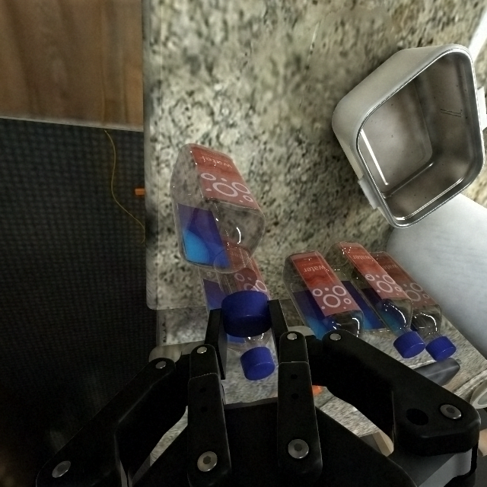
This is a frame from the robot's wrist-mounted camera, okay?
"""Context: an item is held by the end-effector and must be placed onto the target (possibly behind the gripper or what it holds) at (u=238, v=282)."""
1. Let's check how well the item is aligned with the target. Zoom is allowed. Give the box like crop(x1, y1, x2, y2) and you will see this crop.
crop(180, 230, 290, 340)
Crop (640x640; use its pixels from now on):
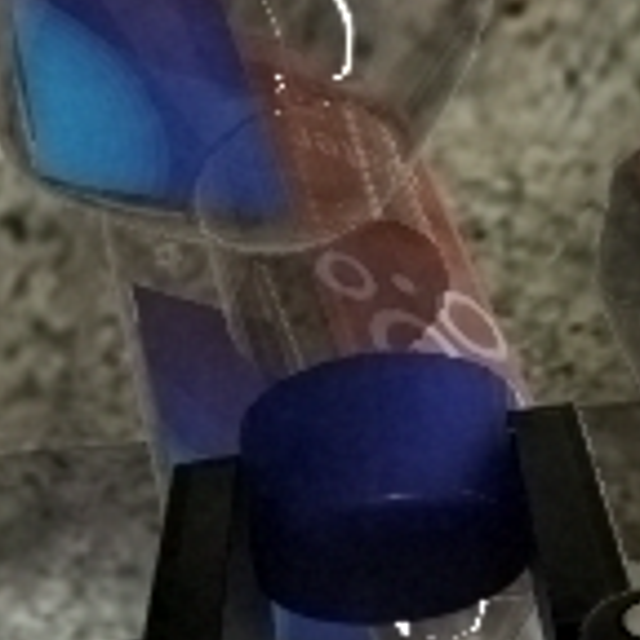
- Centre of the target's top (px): [340, 303]
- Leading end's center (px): [380, 427]
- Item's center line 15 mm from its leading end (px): [394, 554]
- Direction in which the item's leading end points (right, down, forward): [-0.10, -0.75, 0.66]
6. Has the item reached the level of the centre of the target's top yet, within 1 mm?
No
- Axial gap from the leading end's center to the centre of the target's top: 14.2 mm
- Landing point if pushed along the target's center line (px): [347, 334]
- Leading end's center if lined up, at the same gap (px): [373, 395]
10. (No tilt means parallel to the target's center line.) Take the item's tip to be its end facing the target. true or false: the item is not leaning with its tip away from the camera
true
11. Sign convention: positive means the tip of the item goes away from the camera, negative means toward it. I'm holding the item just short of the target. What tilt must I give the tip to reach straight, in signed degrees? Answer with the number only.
8
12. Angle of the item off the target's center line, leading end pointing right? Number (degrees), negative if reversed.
11
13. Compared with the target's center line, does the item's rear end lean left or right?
Left
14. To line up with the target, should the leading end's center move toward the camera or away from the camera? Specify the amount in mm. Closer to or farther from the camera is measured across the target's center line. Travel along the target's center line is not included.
Toward, 5.4 mm
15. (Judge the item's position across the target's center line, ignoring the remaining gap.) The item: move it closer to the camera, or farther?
Closer
